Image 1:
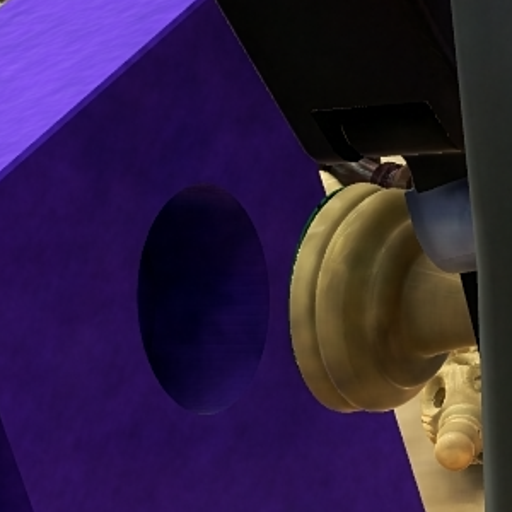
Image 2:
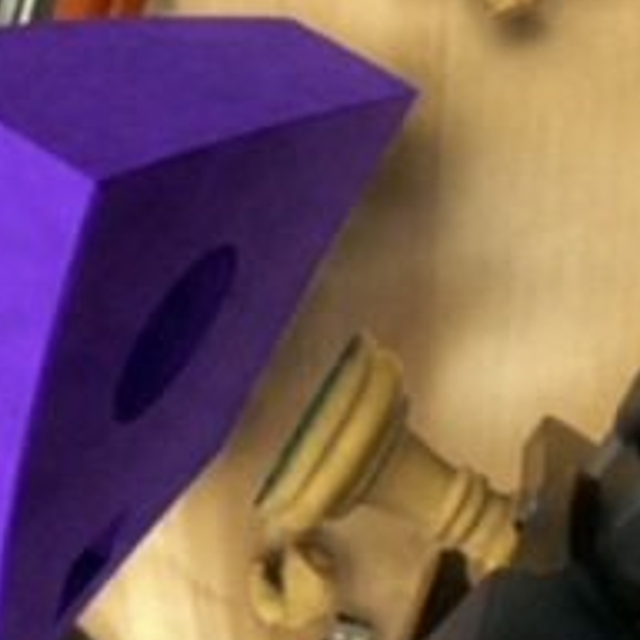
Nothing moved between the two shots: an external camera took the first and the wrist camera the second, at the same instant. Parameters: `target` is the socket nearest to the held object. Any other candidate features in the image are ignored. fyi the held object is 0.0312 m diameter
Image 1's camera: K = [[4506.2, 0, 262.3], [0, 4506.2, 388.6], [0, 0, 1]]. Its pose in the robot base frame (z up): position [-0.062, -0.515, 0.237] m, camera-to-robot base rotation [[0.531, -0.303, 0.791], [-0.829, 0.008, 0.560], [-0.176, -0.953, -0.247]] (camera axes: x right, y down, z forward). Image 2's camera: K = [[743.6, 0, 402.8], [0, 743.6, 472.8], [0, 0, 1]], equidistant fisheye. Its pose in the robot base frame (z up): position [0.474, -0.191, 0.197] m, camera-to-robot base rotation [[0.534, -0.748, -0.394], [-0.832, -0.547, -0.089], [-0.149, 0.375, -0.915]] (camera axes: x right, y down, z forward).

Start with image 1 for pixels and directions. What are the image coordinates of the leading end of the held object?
(345, 296)
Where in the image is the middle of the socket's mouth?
(204, 298)
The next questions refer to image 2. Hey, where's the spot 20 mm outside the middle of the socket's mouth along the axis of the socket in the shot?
(286, 407)
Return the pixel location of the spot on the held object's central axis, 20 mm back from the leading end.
(418, 486)
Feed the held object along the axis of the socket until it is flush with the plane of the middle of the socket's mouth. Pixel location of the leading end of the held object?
(177, 335)
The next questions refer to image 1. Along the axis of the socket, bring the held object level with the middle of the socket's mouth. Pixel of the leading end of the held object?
(204, 299)
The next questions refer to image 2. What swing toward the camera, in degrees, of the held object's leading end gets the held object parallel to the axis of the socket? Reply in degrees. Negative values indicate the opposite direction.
-5
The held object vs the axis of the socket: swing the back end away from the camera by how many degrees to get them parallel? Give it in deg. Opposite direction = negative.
-5
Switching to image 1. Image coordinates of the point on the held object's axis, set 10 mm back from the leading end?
(409, 301)
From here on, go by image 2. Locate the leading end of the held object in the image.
(304, 418)
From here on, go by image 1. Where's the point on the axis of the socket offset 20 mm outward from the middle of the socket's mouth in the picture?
(326, 295)
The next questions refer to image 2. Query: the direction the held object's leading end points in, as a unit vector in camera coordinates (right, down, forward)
[-0.85, -0.50, -0.17]
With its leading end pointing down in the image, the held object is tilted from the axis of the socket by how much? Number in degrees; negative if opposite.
3
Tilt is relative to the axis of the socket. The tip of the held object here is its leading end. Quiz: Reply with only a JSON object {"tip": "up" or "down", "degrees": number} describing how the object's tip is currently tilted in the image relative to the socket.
{"tip": "down", "degrees": 3}
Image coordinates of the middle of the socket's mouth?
(176, 335)
